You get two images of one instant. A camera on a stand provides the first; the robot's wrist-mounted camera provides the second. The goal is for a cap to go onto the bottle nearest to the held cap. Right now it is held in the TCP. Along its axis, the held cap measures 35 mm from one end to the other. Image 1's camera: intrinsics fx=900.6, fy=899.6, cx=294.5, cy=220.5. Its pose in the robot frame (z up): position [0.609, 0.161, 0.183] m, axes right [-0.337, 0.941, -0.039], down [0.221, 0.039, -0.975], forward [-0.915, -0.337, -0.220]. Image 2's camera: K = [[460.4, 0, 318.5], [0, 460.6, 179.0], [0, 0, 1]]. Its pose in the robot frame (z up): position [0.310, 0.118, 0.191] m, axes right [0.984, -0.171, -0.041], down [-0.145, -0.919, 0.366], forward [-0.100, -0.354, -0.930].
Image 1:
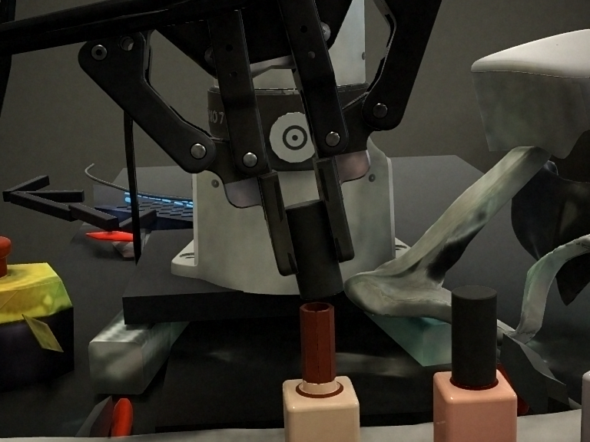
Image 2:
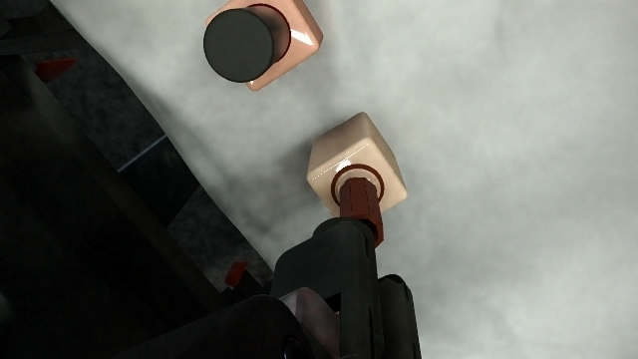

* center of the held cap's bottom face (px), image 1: (322, 293)
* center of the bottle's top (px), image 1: (316, 307)
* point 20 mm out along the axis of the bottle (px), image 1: (314, 255)
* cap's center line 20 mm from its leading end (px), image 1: (310, 242)
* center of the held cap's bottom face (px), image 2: (342, 240)
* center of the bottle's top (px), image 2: (361, 233)
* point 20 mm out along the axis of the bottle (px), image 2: (365, 273)
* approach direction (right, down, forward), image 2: [0.04, -0.37, 0.93]
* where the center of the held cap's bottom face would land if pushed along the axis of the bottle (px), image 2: (342, 233)
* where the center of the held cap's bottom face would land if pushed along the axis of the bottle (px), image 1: (322, 303)
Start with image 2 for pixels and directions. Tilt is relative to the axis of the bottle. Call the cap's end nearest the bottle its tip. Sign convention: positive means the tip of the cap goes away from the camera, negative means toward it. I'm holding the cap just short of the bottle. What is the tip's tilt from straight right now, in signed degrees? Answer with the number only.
-12
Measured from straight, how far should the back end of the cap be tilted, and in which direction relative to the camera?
12°, toward the camera
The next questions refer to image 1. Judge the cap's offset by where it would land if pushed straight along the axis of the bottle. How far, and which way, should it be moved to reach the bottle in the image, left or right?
2.4 mm left
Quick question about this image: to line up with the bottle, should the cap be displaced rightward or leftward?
It should be displaced leftward.
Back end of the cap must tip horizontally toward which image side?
Right
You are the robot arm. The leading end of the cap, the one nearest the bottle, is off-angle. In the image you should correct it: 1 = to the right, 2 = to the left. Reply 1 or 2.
2
